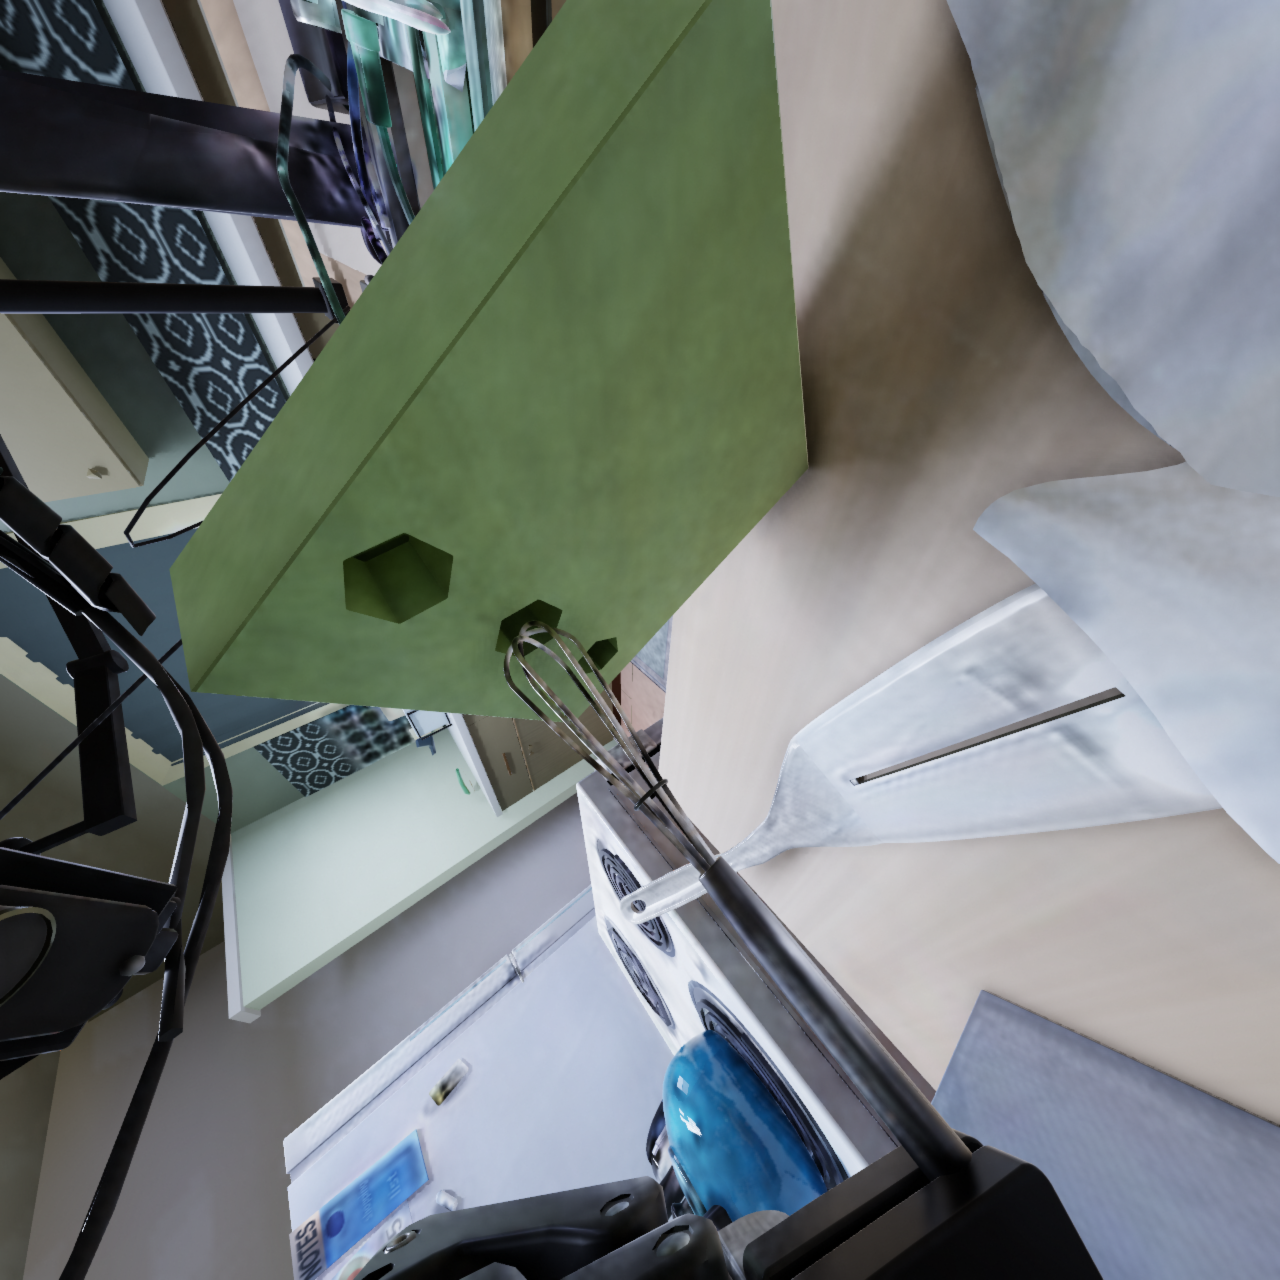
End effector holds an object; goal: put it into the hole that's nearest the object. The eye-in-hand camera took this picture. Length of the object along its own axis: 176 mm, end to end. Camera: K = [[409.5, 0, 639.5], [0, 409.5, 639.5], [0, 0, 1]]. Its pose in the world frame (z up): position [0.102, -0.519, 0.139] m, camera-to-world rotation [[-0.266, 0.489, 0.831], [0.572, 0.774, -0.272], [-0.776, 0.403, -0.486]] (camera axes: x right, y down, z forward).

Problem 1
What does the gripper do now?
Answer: Swing the object's back end 4.3 deg nearer to the camera, pivoting on its leading end. Shift the object 2 mm to the right and 6 mm further from the camera. Then slide it straight in.
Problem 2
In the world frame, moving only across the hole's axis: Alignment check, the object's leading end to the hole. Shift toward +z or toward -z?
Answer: -z
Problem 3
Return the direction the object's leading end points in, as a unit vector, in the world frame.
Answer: [0.16, -0.99, 0.04]
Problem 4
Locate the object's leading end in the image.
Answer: [520, 632]
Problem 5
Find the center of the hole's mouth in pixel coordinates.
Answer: [529, 629]
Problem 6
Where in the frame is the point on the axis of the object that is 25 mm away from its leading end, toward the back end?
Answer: [581, 708]
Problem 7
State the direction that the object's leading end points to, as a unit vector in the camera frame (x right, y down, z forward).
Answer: [-0.64, -0.67, 0.38]
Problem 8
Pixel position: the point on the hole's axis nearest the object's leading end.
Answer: [536, 638]
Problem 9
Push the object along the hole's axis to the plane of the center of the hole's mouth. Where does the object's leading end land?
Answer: [513, 623]
